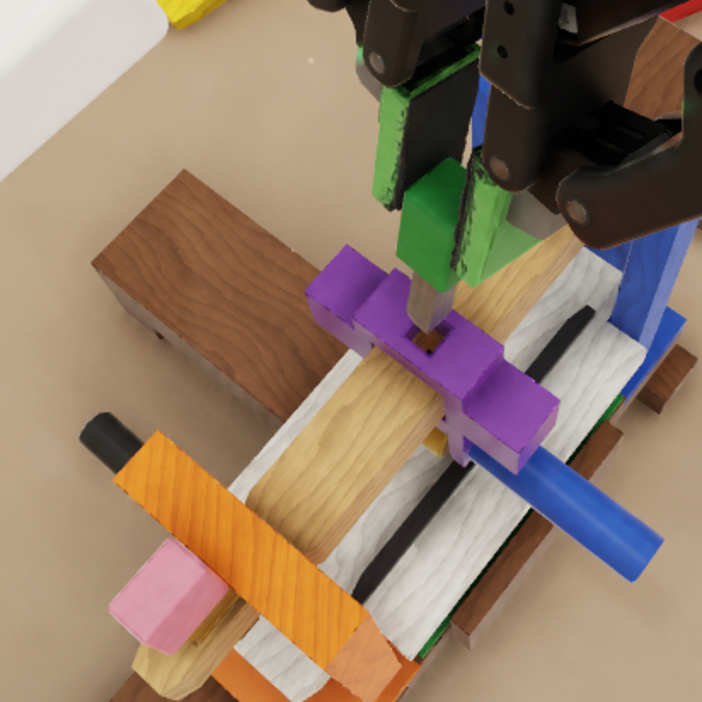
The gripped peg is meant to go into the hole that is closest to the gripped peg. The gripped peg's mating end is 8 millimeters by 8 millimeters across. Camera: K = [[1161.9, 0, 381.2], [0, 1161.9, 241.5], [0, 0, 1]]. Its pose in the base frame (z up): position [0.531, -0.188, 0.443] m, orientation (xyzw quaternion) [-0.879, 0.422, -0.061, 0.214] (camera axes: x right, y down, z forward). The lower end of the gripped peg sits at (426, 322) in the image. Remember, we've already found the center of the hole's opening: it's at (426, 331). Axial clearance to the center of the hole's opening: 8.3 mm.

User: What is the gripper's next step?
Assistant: Swing the gripped peg's top 10 degrees left and 10 degrees towards the camera, pivoting on its lower end. Turn it 4 degrees counterclockwise, as seen from its top. Shift the gripped peg 0.7 mm away from the camera. Then guide it straight in.
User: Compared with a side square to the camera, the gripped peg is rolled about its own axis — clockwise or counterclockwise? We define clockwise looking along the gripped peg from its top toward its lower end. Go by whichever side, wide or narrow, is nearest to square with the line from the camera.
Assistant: clockwise
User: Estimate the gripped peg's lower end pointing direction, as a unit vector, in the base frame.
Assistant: [-0.24, 0.00, -0.97]
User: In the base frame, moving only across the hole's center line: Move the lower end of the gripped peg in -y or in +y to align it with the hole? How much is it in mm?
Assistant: 0.5 mm +y
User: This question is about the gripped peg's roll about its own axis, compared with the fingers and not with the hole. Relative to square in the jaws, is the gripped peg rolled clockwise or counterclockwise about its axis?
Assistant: counterclockwise
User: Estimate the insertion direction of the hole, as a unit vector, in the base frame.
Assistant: [0.00, 0.00, -1.00]
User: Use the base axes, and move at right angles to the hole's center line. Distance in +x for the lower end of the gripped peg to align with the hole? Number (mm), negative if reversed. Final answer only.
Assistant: 0.4
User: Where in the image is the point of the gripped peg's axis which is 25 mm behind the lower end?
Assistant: (438, 264)
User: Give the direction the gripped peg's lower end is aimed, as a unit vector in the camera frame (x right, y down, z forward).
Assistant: [-0.08, 0.59, 0.81]
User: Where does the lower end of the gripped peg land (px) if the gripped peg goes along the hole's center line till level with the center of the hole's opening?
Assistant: (427, 334)
